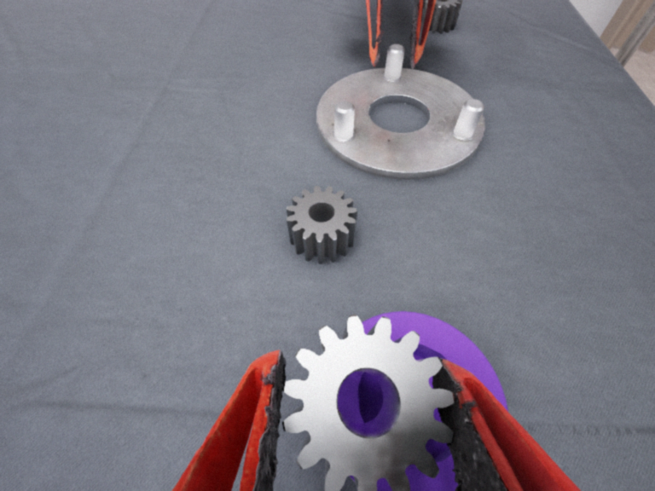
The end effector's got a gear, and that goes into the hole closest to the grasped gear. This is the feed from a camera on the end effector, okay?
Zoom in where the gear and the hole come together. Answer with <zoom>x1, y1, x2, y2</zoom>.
<zoom>220, 141, 570, 491</zoom>
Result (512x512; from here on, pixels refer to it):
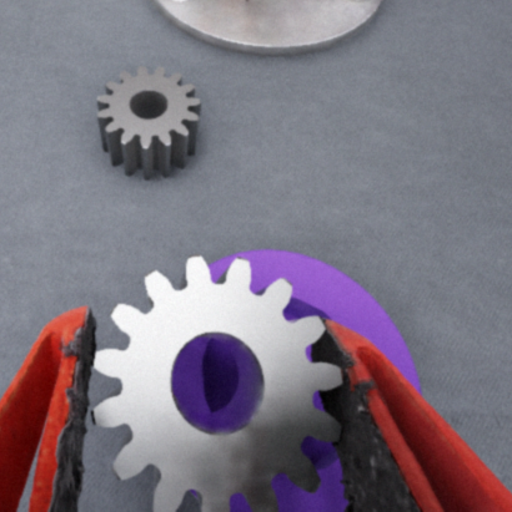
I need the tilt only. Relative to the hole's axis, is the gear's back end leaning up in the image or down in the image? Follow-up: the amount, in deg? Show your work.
Leading end at x=203, y=374
20 mm back along its center line: x=213, y=379
If it were straight, that would be at x=211, y=356
The difference has a component of 22.8 px down in the image
At about 6.07 px/mm, that's 22.8 / 6.07 = 3.8 mm
Its back end leans asin(3.8 / 20) = 11° that way, so its leading end points up in the image
So: Down, 11 deg
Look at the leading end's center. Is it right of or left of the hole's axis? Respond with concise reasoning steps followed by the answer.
Leading end at x=203, y=374, hole at x=283, y=376
Gap along the axis ≈ 26.3 mm
Pushed straight in, it lands at x=196, y=389
Its miss has a component of 88.3 px left
Scale that way ≈ 3.82 px/mm
Offset = 88.3 / 3.82 = 23.1 mm
So: Left
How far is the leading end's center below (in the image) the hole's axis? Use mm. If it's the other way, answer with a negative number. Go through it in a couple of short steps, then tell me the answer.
Leading end at x=203, y=374, hole at x=283, y=376
Gap along the axis ≈ 26.3 mm
Pushed straight in, it lands at x=196, y=389
Its miss has a component of 13.7 px down in the image
Scale that way ≈ 4.2 px/mm
Offset = 13.7 / 4.2 = 3.3 mm
So: +3.3
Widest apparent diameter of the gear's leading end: 217 px
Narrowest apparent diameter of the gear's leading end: 195 px
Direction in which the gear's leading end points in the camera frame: [0.00, 0.38, 0.93]
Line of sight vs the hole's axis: 15 deg
